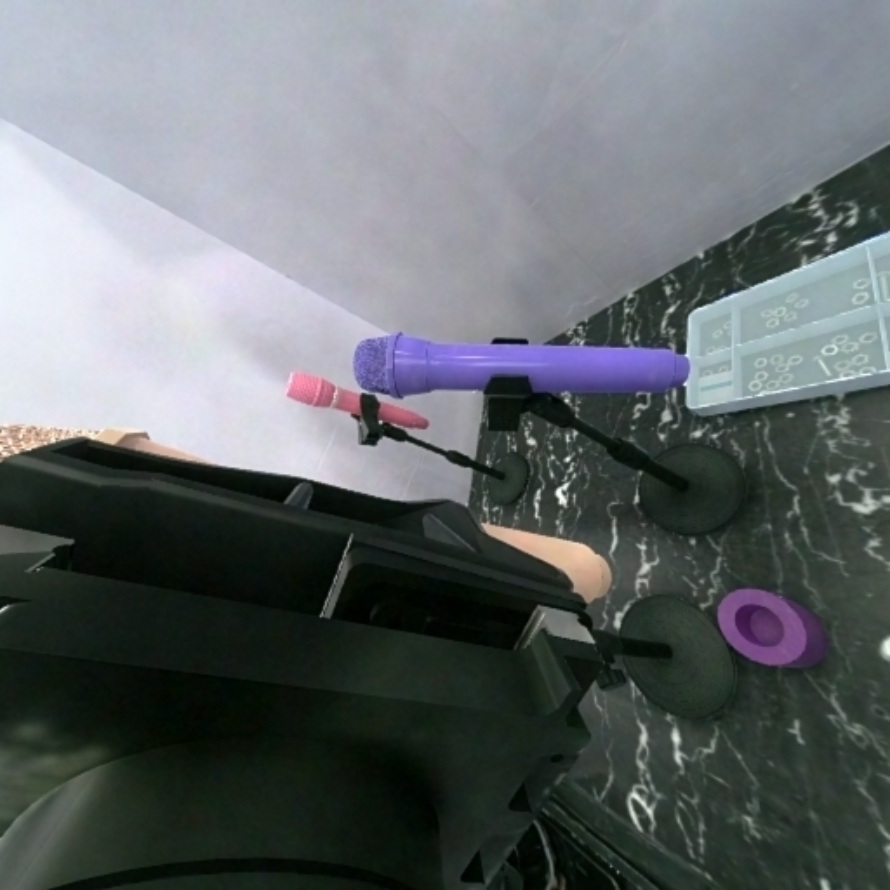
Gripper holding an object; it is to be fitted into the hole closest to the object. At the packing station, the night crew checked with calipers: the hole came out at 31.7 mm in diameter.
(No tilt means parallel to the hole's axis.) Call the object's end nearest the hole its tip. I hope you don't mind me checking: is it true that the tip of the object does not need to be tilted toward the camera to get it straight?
Yes

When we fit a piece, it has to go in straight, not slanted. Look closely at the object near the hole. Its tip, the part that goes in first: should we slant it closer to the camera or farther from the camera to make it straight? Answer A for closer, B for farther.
B

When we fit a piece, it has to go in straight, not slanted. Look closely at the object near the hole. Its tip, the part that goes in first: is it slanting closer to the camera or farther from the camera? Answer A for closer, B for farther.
A

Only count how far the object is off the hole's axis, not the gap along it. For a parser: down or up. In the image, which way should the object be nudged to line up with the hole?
down

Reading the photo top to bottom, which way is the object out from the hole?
Toward the top
